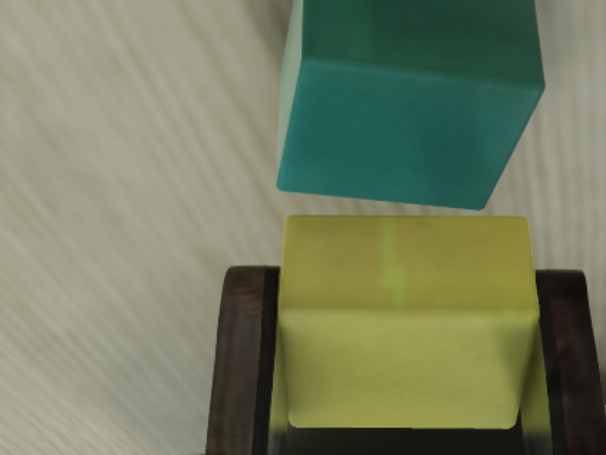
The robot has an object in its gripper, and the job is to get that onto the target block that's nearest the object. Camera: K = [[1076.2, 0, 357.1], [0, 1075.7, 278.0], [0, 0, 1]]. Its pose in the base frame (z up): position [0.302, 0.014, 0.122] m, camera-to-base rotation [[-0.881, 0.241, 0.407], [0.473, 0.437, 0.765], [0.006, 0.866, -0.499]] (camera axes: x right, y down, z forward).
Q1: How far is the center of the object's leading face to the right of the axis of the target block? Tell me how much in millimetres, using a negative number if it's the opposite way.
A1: -1
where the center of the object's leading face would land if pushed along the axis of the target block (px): [399, 161]
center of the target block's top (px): [402, 144]
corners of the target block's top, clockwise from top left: [301, 59], [549, 88], [485, 214], [274, 194]
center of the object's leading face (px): [403, 276]
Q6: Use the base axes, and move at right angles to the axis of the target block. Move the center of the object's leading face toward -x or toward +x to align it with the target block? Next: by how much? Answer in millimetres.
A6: 2 mm -x
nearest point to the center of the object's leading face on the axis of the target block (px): [406, 262]
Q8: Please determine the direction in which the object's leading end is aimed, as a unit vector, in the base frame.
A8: [0.06, 0.13, -0.99]
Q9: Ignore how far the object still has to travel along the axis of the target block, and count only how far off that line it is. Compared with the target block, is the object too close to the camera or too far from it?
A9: Too far
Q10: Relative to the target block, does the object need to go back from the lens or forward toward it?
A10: Forward toward the lens, 4 mm.
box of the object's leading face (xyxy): [284, 210, 529, 334]
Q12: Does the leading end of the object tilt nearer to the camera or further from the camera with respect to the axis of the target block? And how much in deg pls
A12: 8 degrees further
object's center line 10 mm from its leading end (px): [404, 334]
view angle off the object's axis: 52 degrees
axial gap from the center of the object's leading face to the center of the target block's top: 20 mm
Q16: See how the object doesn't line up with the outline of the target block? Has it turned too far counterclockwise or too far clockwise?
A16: counterclockwise
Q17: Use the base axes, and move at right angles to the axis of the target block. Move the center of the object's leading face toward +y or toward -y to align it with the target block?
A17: -y
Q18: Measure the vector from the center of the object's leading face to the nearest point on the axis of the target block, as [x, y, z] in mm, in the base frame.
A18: [-2.2, -3.4, 0.0]
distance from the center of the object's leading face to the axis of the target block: 4 mm
